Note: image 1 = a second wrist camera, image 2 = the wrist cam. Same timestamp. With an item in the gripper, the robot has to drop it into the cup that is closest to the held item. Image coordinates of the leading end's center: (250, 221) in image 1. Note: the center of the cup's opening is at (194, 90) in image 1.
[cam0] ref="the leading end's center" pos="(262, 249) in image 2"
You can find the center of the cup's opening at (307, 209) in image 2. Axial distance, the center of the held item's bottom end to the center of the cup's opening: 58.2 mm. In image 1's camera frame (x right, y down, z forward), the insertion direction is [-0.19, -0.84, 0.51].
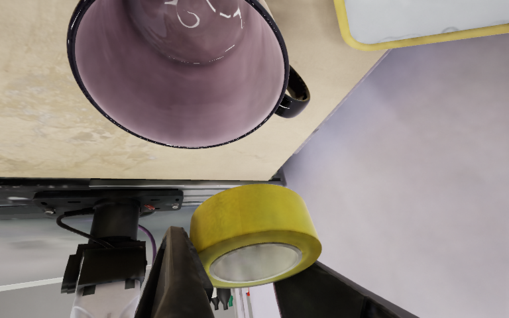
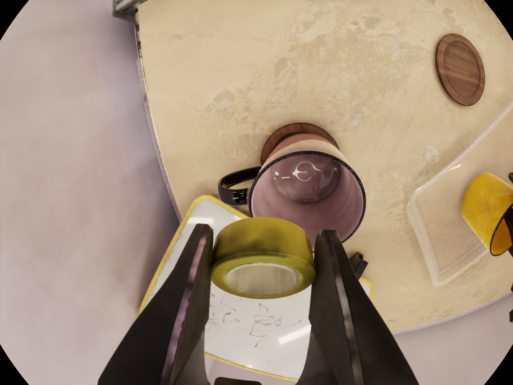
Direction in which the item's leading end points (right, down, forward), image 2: [0.03, -0.64, 0.77]

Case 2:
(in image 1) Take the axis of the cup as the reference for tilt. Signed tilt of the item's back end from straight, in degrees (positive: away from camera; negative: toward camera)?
-15.2°
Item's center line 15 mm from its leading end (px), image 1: (255, 258)

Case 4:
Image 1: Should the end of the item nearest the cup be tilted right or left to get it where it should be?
left

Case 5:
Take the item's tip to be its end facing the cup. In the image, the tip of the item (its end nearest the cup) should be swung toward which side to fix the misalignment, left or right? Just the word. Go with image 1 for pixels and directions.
left
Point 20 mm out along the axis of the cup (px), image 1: (196, 123)
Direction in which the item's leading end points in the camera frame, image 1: [-0.15, -0.67, 0.72]

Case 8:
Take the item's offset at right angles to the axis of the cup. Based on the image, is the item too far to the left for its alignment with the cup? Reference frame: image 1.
No
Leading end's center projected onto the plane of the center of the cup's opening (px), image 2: (276, 194)
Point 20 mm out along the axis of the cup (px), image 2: (307, 225)
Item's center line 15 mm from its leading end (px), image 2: (262, 276)
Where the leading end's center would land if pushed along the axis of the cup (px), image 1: (231, 117)

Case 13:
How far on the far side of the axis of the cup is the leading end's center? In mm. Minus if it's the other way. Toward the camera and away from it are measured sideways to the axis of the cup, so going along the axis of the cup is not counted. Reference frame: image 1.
19.9

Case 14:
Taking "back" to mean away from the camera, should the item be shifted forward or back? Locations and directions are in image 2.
back

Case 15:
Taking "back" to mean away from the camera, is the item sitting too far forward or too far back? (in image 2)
too far forward
